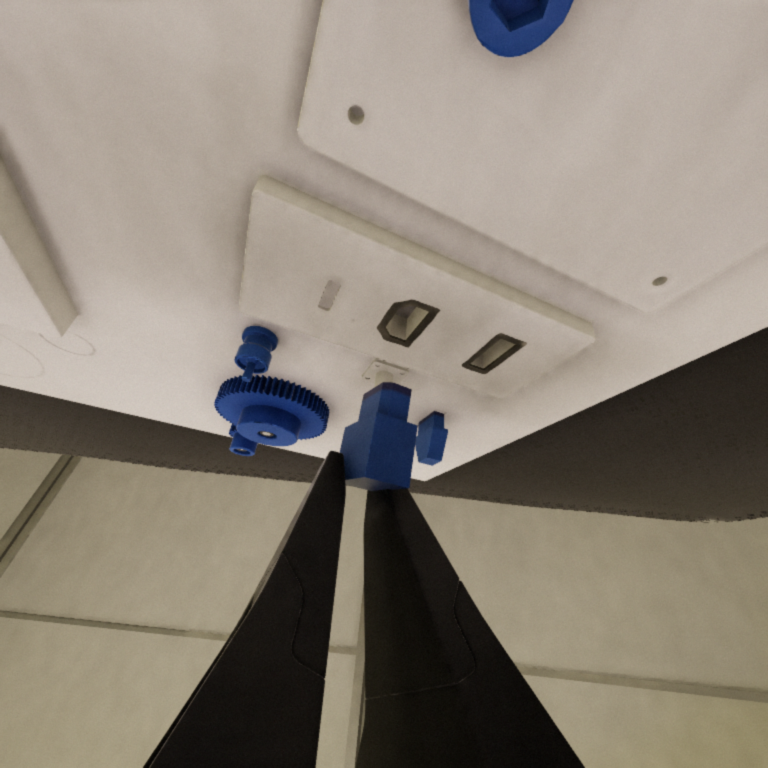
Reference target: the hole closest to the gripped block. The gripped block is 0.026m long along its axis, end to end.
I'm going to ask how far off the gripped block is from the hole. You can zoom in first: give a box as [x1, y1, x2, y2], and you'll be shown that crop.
[210, 190, 510, 490]
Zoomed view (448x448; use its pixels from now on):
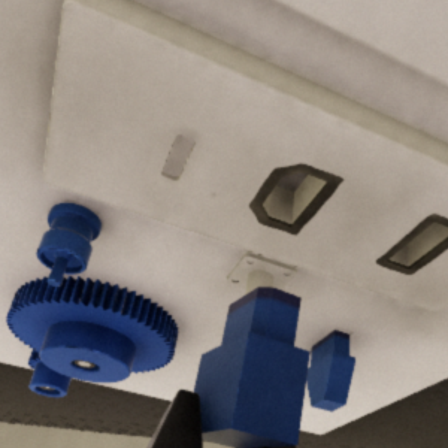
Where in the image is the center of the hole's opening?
[290, 199]
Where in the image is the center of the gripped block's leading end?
[261, 303]
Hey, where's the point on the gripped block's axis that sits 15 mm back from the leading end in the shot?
[247, 378]
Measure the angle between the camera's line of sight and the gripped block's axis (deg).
68
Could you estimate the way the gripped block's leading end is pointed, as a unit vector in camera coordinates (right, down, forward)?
[0.17, -0.90, 0.40]
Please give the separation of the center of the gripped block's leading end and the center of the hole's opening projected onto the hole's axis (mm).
32.1
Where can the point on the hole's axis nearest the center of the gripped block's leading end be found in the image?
[280, 320]
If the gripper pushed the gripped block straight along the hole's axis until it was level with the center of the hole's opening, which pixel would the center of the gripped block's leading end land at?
[274, 178]
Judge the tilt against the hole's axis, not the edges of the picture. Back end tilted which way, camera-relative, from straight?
Away from the camera.
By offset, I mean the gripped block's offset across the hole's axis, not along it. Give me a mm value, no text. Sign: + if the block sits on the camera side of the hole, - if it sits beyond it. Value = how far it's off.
6.3
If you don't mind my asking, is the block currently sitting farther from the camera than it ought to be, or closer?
closer
